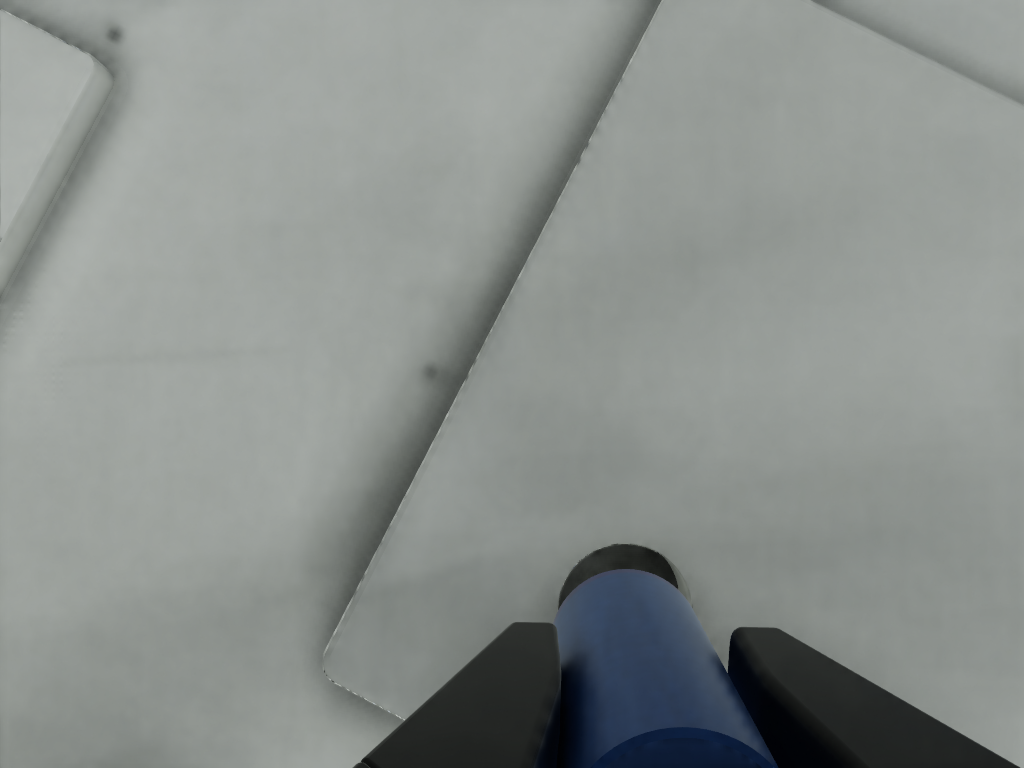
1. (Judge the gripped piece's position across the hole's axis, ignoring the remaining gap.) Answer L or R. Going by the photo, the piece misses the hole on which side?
L

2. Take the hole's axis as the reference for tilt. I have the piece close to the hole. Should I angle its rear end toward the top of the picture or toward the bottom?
Top

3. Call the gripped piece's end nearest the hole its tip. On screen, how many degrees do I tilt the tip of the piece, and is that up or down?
6.3°, down
